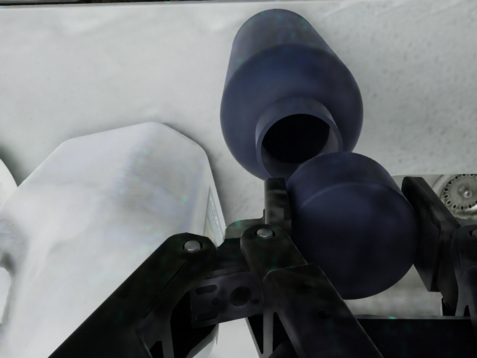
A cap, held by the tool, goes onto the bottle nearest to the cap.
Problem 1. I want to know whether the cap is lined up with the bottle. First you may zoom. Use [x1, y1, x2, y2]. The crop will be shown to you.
[170, 60, 410, 300]
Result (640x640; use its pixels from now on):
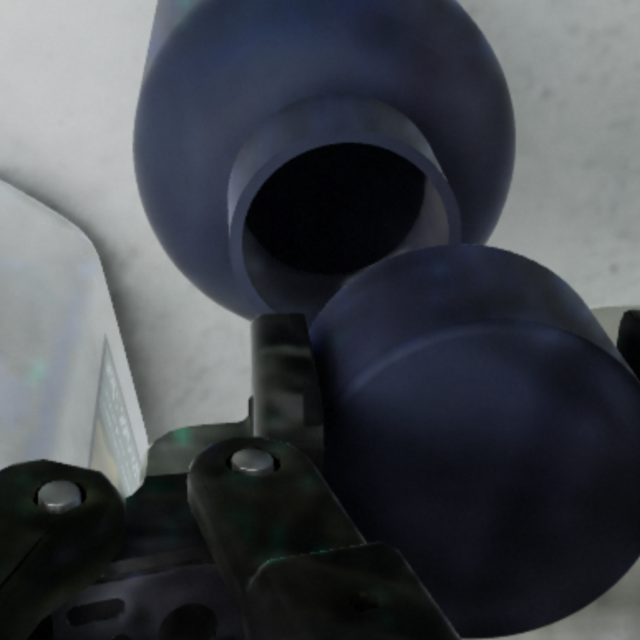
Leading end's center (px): [447, 389]
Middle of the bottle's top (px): [345, 241]
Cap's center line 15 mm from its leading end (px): [467, 441]
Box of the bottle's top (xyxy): [230, 130, 461, 345]
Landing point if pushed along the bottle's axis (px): [412, 286]
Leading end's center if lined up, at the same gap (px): [369, 338]

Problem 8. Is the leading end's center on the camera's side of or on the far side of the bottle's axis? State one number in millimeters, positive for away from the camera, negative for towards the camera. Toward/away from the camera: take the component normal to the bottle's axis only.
11

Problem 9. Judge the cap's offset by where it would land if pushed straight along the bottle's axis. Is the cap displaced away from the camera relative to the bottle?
Yes

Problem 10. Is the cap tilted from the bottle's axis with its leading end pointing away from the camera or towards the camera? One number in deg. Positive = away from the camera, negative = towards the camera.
2
